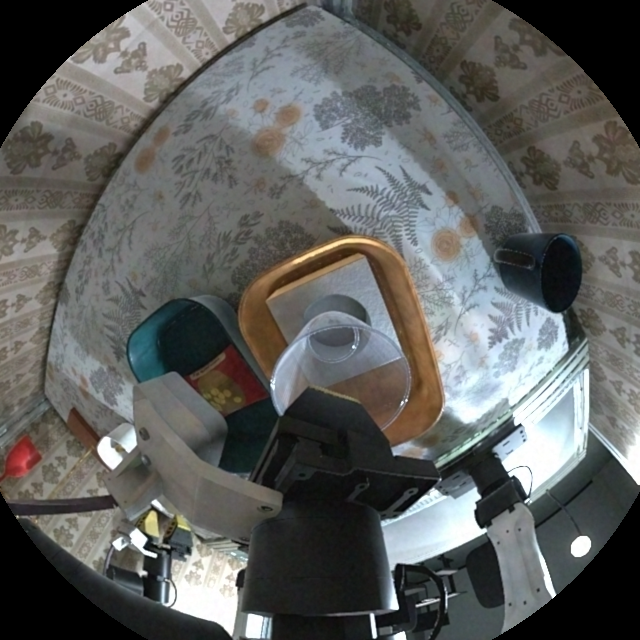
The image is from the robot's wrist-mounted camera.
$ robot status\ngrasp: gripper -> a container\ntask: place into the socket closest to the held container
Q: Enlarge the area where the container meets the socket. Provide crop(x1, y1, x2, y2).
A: crop(200, 230, 390, 420)
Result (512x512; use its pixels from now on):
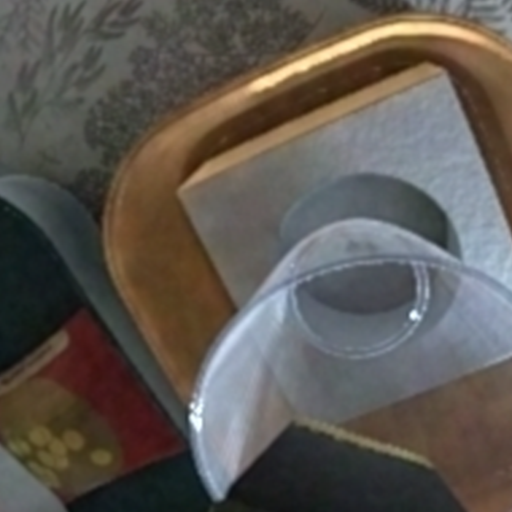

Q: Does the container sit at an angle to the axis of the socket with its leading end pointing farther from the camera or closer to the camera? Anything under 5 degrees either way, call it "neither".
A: neither

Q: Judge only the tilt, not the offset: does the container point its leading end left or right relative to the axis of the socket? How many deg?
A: Left, 3 degrees

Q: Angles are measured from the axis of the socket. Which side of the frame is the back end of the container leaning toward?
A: Right

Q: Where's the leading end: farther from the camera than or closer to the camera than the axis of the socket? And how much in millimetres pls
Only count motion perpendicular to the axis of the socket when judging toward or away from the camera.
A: Farther, 6.4 mm

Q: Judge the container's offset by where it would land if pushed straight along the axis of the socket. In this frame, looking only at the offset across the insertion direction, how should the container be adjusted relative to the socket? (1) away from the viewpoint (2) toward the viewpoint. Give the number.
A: 2

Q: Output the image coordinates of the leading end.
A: (356, 290)

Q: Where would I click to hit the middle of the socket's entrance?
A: (366, 268)

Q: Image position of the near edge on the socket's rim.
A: (363, 173)

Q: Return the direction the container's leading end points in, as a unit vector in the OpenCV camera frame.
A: [-0.01, -0.26, 0.97]

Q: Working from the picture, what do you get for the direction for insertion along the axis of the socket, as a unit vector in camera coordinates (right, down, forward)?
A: [0.04, -0.31, 0.95]

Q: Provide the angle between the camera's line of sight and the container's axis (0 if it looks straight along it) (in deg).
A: 20 degrees

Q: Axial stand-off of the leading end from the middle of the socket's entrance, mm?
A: Can't tell exactly from this far: probably 0 to 22 mm. A closer look would help.

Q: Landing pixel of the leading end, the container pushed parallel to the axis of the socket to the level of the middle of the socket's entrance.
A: (356, 285)

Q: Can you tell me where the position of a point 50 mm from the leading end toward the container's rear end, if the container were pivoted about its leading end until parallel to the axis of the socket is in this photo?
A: (357, 358)
